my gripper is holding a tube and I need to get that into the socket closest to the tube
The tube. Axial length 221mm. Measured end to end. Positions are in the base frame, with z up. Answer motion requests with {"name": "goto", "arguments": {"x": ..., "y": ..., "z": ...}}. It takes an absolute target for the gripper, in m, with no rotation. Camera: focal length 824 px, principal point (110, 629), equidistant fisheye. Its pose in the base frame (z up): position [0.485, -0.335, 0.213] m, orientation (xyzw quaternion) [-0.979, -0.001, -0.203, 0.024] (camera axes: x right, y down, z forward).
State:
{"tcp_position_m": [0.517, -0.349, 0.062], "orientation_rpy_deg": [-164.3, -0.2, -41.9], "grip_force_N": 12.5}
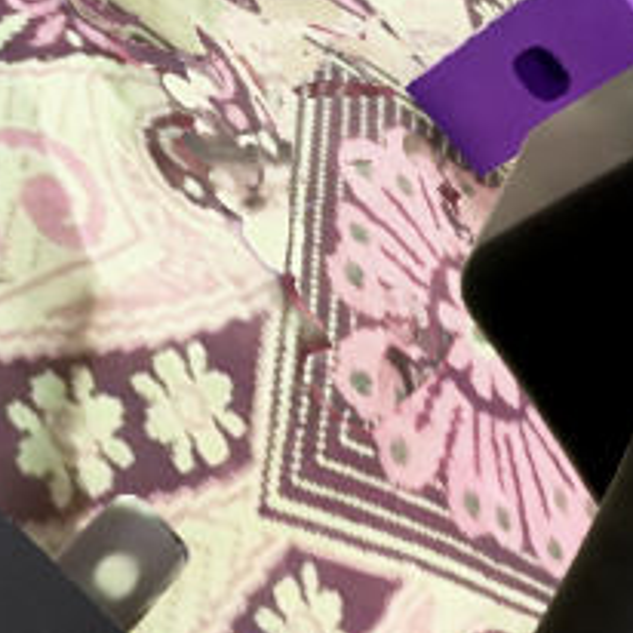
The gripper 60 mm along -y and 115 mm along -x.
{"name": "goto", "arguments": {"x": 0.402, "y": -0.409, "z": 0.062}}
